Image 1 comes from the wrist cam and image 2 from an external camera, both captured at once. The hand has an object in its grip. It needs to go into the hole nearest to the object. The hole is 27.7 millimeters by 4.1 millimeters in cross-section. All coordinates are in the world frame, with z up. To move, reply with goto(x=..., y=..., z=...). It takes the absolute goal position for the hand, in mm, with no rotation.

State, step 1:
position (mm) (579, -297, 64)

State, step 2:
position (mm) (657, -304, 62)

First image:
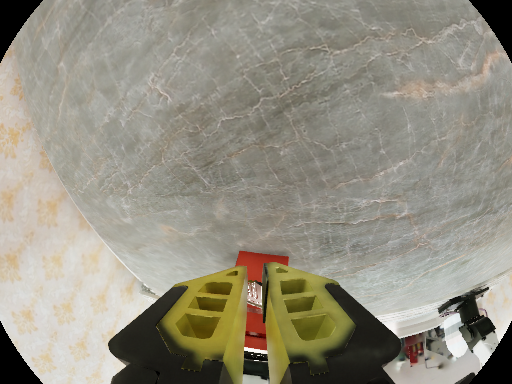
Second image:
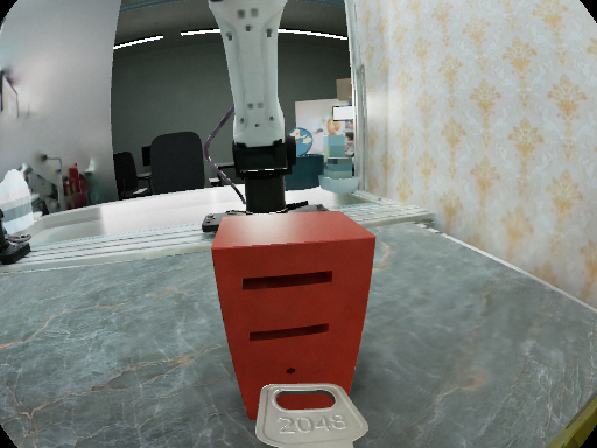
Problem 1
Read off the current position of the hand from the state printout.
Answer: (657, -304, 62)

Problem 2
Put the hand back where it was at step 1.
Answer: goto(x=579, y=-297, z=64)

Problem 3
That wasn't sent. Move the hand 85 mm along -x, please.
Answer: goto(x=572, y=-304, z=62)
